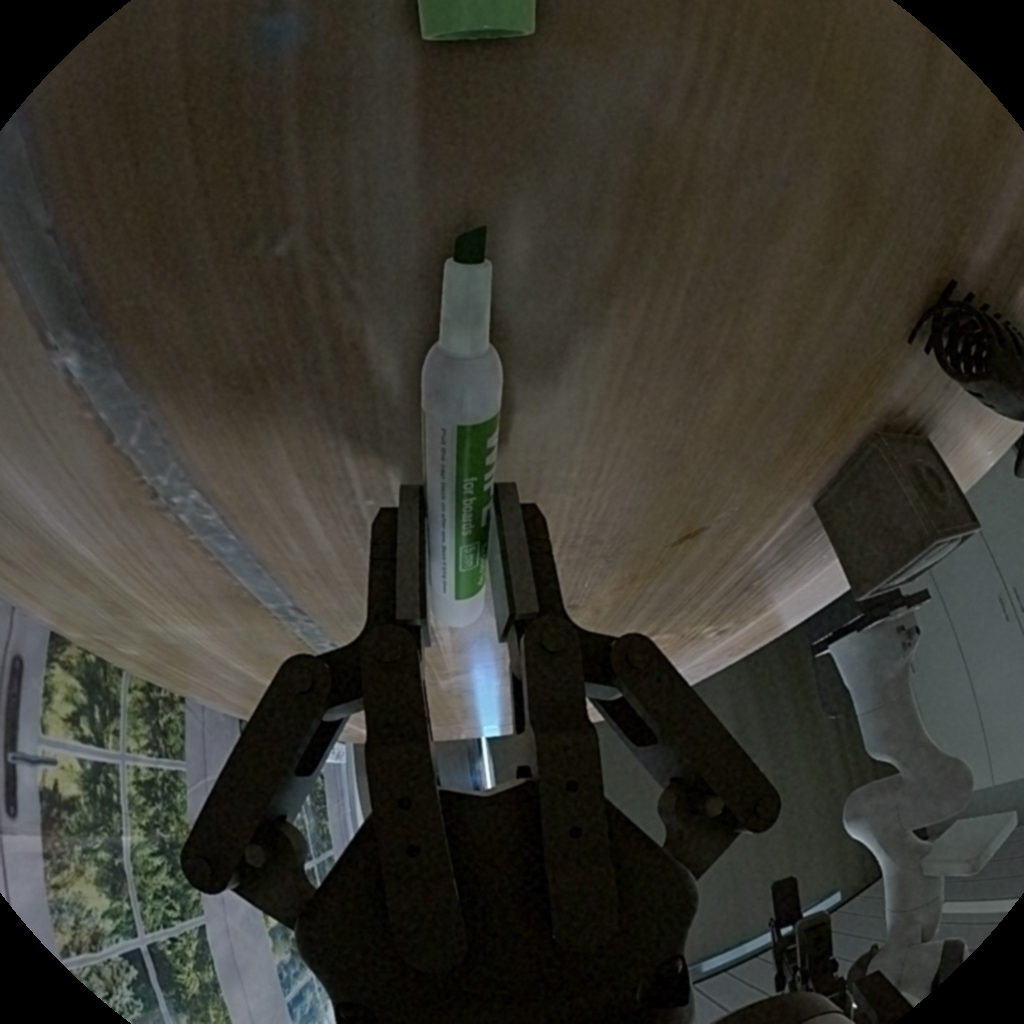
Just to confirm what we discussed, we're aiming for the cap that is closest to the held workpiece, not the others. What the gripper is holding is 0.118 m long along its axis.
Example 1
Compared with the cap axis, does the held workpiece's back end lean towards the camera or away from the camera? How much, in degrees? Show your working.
Leading end at [476, 224]
50 mm back along its center line: [463, 452]
If it were straight, that would be at [491, 431]
The difference has a component of 21.1 px towards the camera
At about 3.16 px/mm, that's 21.1 / 3.16 = 6.7 mm
Its back end leans asin(6.7 / 50) = 8° that way, so its leading end points away from the camera
Answer: 8 deg towards
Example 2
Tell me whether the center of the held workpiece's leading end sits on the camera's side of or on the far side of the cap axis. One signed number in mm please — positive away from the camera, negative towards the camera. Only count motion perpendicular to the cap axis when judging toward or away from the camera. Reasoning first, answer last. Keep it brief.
Leading end at [476, 224], cap at [478, 34]
Gap along the axis ≈ 32.6 mm
Pushed straight in, it lands at [465, 33]
Its miss has a component of 1.3 px towards the camera
Scale that way ≈ 0.64 px/mm
Offset = 1.3 / 0.64 = 2.0 mm
Answer: -2.0
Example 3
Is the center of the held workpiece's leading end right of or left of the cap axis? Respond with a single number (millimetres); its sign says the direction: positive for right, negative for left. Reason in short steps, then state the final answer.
Leading end at [476, 224], cap at [478, 34]
Gap along the axis ≈ 32.6 mm
Pushed straight in, it lands at [465, 33]
Its miss has a component of 12.9 px left
Scale that way ≈ 7.28 px/mm
Offset = 12.9 / 7.28 = 1.8 mm
Answer: -1.8
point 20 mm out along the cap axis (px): [483, 150]
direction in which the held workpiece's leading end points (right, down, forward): [0.10, -0.67, -0.74]
